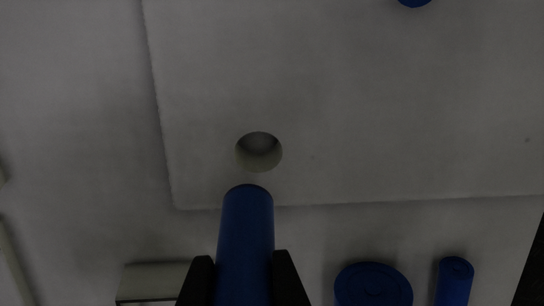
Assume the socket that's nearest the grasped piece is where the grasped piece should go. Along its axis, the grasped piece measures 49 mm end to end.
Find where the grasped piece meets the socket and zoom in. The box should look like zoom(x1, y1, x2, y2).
zoom(120, 56, 370, 306)
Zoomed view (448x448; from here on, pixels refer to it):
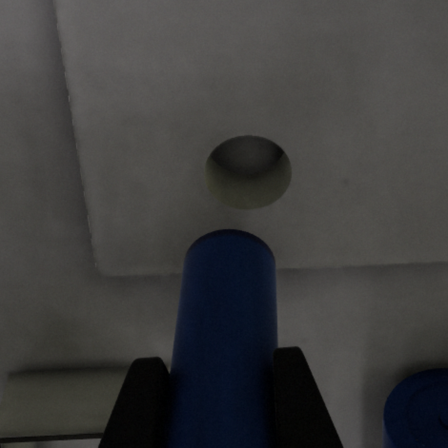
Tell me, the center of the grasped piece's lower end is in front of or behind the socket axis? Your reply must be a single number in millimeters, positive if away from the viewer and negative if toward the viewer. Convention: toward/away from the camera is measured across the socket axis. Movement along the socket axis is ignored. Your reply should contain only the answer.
+4.5
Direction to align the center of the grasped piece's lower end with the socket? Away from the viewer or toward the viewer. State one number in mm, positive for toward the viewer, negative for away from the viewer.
+4.5
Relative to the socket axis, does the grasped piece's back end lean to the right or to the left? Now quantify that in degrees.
1.9° left
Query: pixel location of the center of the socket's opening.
(248, 174)
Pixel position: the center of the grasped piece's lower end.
(229, 265)
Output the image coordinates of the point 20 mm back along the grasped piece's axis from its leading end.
(226, 344)
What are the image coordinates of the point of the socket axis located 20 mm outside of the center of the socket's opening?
(250, 234)
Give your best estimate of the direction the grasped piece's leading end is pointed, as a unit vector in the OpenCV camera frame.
[-0.01, -0.52, 0.86]
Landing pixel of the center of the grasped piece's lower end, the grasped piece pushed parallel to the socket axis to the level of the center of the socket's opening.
(229, 193)
